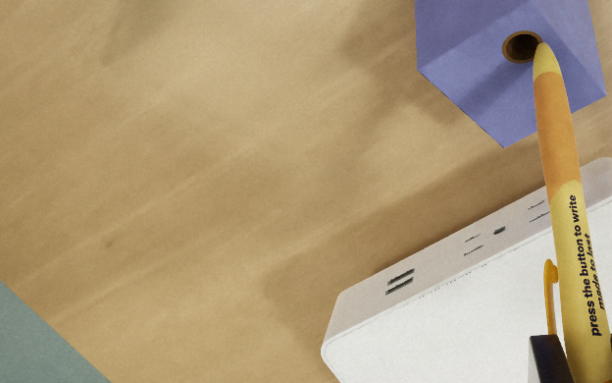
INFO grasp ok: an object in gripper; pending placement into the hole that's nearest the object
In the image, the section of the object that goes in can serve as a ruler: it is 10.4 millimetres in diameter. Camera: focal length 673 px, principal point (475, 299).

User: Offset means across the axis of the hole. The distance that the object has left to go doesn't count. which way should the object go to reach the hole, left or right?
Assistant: left
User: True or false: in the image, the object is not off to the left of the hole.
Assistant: True
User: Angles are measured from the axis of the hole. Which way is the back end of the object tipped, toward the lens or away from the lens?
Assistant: Toward the lens
